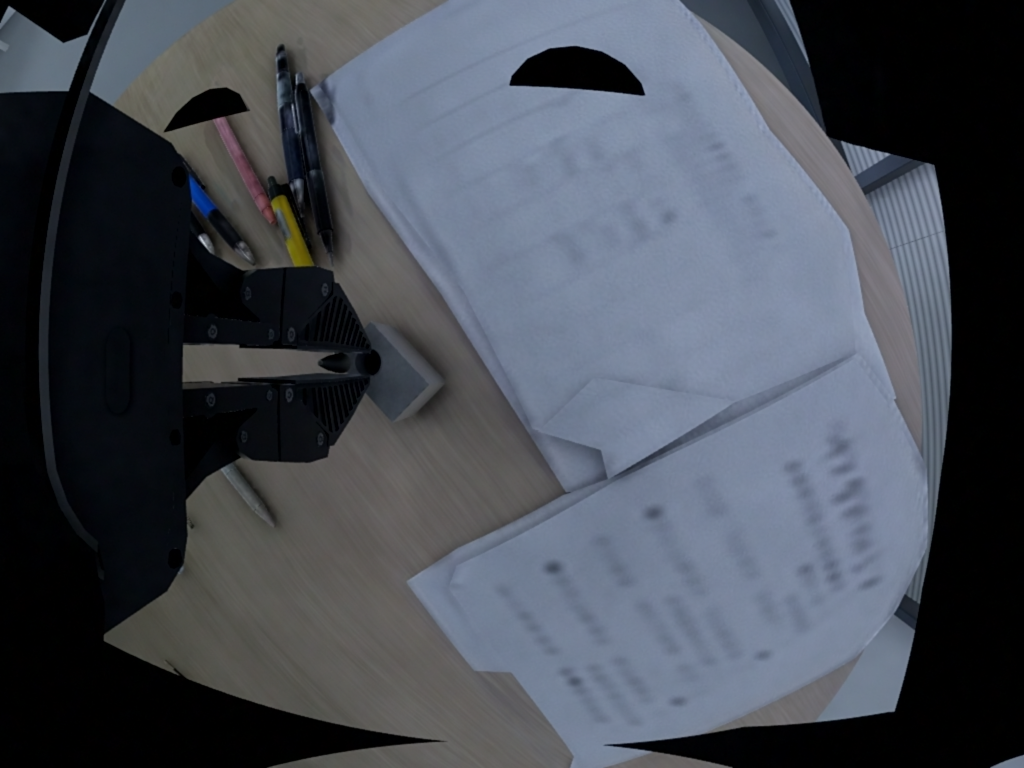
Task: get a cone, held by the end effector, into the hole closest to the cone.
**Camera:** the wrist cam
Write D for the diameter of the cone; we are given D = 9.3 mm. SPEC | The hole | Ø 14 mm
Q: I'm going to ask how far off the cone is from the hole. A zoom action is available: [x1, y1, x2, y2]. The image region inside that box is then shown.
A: [290, 300, 400, 410]
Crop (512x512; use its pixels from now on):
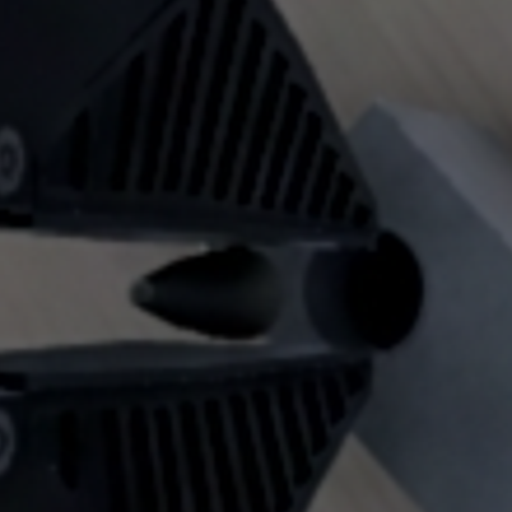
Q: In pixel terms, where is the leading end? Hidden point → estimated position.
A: (242, 294)
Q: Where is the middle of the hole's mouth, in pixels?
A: (362, 290)
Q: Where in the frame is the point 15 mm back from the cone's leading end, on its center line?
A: (166, 293)
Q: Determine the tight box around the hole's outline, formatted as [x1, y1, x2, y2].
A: [302, 223, 423, 356]
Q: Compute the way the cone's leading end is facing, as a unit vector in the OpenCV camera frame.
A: [0.14, -0.03, 0.99]
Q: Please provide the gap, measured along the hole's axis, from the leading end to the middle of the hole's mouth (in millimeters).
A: 15.9
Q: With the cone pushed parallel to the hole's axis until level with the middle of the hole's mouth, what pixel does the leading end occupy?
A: (307, 295)
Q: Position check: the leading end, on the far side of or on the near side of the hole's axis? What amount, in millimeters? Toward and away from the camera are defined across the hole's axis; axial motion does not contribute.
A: 6.4 mm to the far side
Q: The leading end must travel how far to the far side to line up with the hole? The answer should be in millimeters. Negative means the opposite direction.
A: -6.4
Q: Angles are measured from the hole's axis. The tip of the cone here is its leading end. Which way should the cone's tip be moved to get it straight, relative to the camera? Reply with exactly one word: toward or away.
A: away
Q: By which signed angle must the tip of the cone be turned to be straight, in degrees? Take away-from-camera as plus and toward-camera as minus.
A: +3°
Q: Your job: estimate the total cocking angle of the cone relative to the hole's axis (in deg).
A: 3
